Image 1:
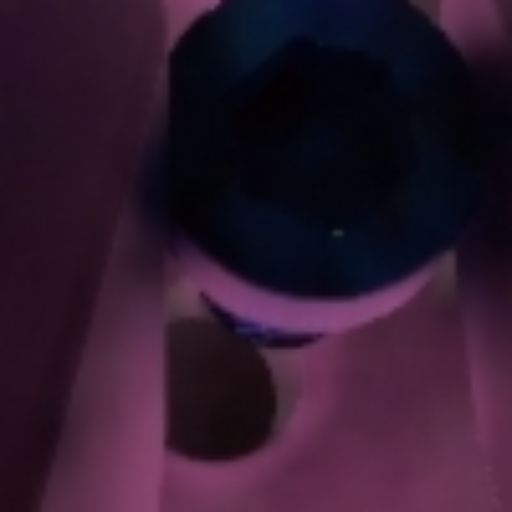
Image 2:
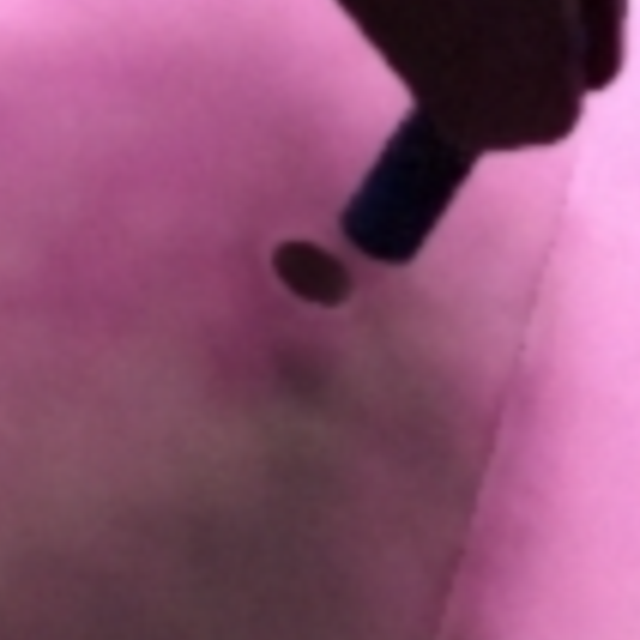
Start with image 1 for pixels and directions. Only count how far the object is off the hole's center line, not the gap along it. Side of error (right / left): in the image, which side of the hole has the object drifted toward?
Right
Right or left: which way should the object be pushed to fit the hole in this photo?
It should be pushed to the left.
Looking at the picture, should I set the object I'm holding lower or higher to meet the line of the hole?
lower
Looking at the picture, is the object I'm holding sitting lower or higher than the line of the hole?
higher
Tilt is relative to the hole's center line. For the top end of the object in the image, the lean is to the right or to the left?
left
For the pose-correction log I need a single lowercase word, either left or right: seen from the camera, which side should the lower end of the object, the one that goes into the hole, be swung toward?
left
